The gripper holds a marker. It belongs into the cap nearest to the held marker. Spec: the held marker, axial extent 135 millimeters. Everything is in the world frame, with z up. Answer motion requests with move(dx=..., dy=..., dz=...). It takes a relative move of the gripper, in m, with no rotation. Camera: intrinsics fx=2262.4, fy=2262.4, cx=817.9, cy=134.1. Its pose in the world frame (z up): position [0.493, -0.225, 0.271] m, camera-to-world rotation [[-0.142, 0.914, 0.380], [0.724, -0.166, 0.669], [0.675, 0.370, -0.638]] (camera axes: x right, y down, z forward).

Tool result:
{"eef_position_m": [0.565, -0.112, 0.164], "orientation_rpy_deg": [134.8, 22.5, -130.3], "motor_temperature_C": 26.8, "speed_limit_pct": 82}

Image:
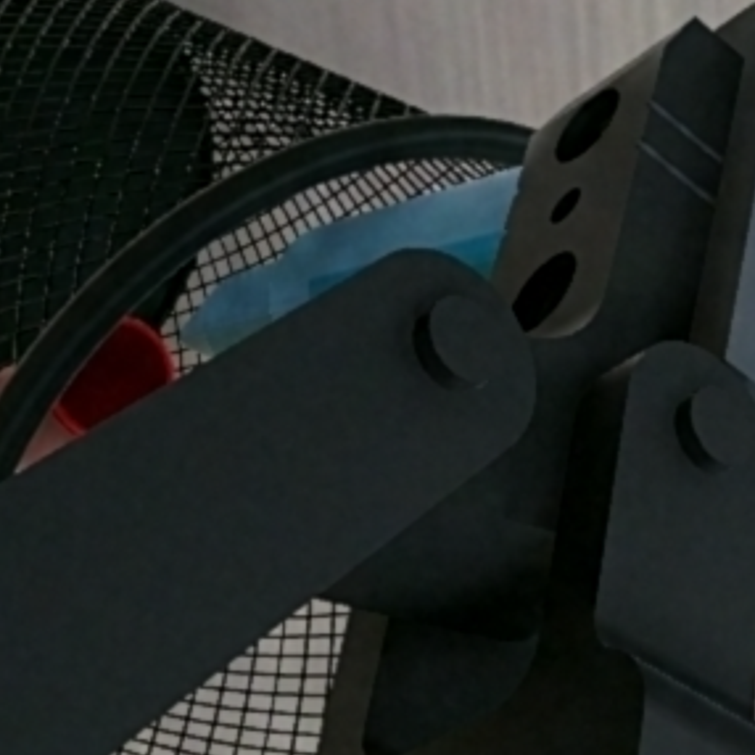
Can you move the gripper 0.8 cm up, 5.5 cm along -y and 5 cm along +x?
move(dx=0.050, dy=-0.055, dz=0.008)

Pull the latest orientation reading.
[134.8, 22.5, -130.3]
